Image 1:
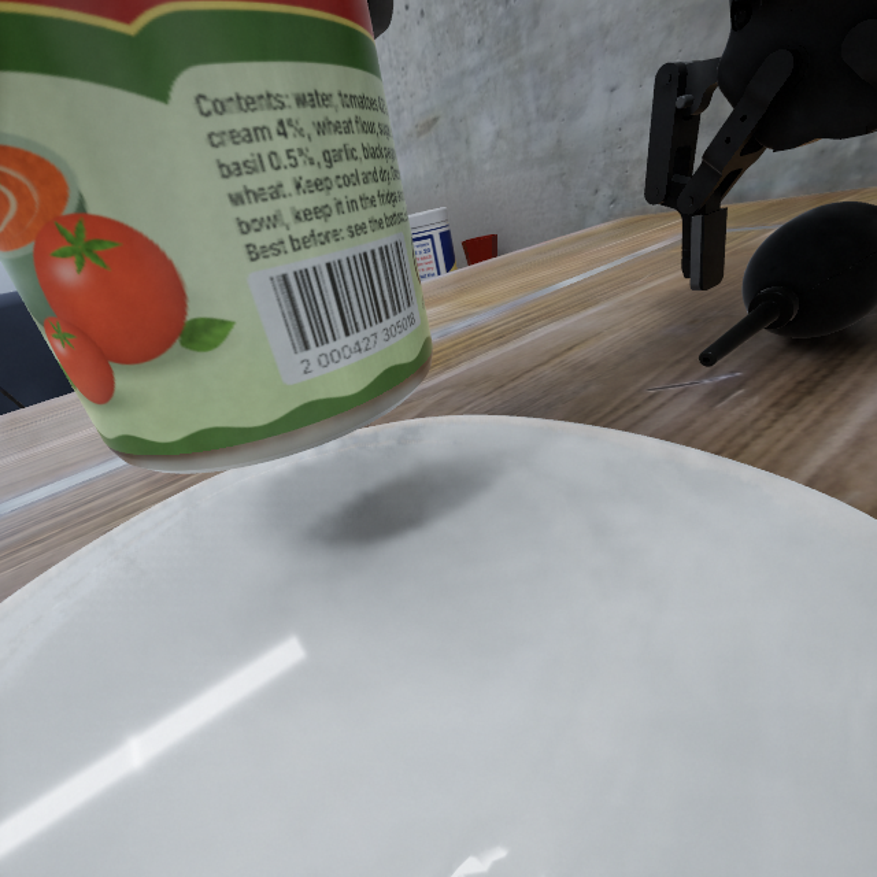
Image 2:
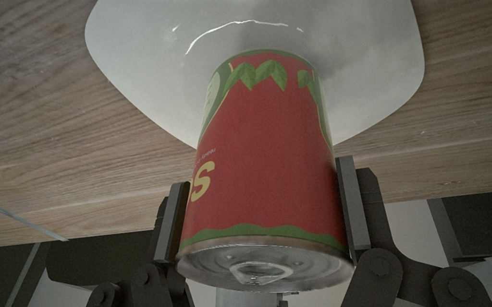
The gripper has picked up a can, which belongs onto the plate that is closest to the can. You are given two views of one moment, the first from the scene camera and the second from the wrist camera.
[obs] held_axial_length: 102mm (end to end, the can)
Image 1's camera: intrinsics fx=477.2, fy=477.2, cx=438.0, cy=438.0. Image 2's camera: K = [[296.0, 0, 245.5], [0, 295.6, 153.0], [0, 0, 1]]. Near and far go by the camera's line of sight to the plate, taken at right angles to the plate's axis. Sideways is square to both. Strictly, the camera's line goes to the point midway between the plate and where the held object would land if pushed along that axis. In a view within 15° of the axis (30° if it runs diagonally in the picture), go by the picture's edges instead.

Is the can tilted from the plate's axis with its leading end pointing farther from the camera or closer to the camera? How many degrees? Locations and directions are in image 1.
2° farther

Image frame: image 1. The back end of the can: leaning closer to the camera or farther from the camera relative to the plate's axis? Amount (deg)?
2° closer

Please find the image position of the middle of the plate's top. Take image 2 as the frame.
(255, 91)

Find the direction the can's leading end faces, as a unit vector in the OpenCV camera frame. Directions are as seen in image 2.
[0.05, -0.81, 0.59]

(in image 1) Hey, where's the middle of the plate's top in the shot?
(297, 579)

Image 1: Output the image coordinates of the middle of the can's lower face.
(285, 396)

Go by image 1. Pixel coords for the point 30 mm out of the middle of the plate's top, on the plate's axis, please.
(238, 445)

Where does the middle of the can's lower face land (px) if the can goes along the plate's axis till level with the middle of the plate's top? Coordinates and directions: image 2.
(266, 63)

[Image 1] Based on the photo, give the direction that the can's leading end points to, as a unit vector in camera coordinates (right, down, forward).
[0.18, 0.87, 0.46]

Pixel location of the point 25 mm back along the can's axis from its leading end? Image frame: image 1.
(243, 277)

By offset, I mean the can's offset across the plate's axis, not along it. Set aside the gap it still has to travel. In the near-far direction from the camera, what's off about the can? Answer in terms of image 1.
It's too far from the camera.

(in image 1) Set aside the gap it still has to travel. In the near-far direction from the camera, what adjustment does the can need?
Move it nearer the camera.

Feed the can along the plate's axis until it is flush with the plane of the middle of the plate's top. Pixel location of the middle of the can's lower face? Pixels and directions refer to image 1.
(326, 505)

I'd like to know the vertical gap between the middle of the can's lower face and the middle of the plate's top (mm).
28.9

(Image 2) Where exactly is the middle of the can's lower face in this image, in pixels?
(264, 93)

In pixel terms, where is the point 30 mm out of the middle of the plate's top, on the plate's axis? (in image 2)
(252, 122)

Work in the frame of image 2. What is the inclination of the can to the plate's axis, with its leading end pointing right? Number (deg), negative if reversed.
-1

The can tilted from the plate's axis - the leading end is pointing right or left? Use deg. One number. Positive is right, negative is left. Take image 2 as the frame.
-1
